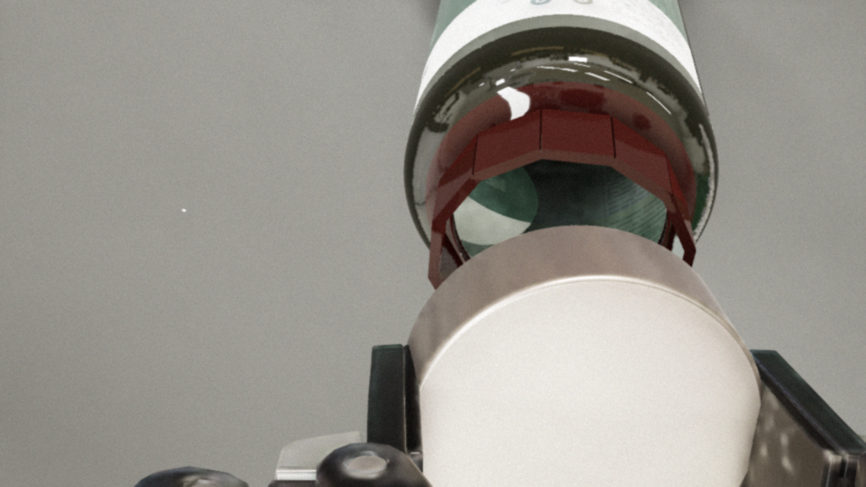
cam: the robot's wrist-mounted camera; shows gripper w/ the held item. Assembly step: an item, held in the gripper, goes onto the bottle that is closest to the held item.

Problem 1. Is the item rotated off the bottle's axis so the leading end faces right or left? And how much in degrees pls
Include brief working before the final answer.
Leading end at (565, 373)
10 mm back along its center line: (576, 408)
If it were straight, that would be at (566, 416)
The difference has a component of 9.8 px right
At about 6.39 px/mm, that's 9.8 / 6.39 = 1.5 mm
Its back end leans asin(1.5 / 10) = 9° that way, so its leading end points left
Answer: Left, 9°

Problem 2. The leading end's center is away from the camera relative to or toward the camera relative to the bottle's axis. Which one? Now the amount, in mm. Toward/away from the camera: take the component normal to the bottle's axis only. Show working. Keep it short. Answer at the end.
Leading end at (565, 373), bottle at (558, 264)
Gap along the axis ≈ 22.4 mm
Pushed straight on, it lands at (564, 291)
Its miss has a component of 26.9 px away from the camera
Scale that way ≈ 4.37 px/mm
Offset = 26.9 / 4.37 = 6.2 mm
Answer: Away, 6.2 mm

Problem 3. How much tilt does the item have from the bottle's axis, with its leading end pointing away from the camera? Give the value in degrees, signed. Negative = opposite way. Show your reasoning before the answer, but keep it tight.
Leading end at (565, 373)
10 mm back along its center line: (576, 408)
If it were straight, that would be at (566, 416)
The difference has a component of 7.5 px toward the camera
At about 4.58 px/mm, that's 7.5 / 4.58 = 1.6 mm
Its back end leans asin(1.6 / 10) = 9° that way, so its leading end points away from the camera
Answer: 9
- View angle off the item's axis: 34°
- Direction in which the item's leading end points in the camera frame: [-0.04, -0.42, 0.90]
